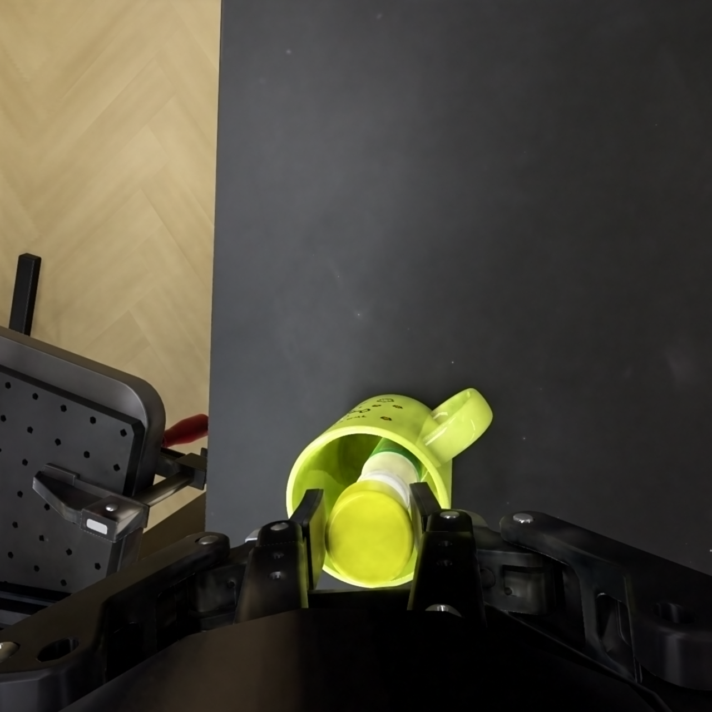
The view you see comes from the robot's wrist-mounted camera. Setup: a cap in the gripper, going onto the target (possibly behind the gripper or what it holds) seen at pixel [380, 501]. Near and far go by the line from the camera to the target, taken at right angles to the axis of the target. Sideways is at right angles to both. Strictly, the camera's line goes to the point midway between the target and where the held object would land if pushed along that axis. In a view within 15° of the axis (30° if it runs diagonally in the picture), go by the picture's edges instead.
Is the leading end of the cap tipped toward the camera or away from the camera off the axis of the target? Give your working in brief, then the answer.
Leading end at (370, 519)
20 mm back along its center line: (369, 531)
If it were straight, that would be at (358, 545)
The difference has a component of 15.9 px toward the camera
At about 2.57 px/mm, that's 15.9 / 2.57 = 6.2 mm
Its back end leans asin(6.2 / 20) = 18° that way, so its leading end points away from the camera
So: away
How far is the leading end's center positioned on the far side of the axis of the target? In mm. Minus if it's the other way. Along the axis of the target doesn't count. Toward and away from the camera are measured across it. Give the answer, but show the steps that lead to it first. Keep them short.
Leading end at (370, 519), target at (380, 501)
Gap along the axis ≈ 20.1 mm
Pushed straight on, it lands at (380, 498)
Its miss has a component of 3.6 px toward the camera
Scale that way ≈ 2.08 px/mm
Offset = 3.6 / 2.08 = 1.7 mm
So: -1.7
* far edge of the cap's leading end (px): (355, 555)
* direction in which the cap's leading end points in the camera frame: [0.05, 0.16, 0.99]
